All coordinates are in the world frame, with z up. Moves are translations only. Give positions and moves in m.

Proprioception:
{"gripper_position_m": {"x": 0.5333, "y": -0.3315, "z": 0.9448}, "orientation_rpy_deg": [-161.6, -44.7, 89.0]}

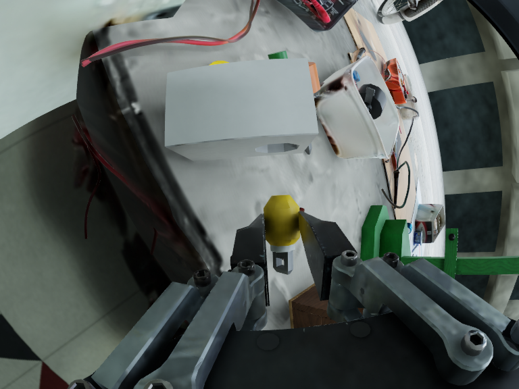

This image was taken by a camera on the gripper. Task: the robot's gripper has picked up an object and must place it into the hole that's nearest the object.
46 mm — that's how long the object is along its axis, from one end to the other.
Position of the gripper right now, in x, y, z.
{"x": 0.5333, "y": -0.3315, "z": 0.9448}
